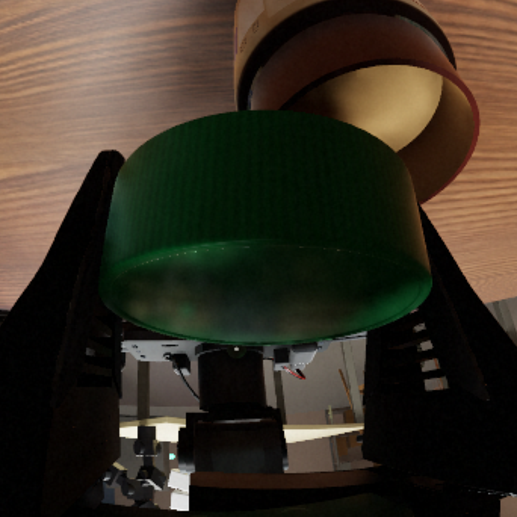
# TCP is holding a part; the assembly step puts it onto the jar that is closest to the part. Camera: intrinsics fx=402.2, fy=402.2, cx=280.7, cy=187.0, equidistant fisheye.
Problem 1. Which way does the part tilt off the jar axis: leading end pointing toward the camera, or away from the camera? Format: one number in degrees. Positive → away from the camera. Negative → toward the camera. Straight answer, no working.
-5
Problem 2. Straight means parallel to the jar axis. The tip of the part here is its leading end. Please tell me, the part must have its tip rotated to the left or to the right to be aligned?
To the left.
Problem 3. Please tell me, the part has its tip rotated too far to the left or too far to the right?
Too far to the right.
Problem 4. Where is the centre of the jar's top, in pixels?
[373, 158]
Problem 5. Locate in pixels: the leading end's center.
[263, 215]
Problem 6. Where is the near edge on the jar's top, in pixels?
[365, 60]
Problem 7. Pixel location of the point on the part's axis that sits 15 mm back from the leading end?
[264, 277]
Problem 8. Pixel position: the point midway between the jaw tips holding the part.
[261, 181]
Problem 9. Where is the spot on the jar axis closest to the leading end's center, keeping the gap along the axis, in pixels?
[386, 196]
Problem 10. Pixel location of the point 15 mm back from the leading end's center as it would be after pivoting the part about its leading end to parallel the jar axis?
[269, 273]
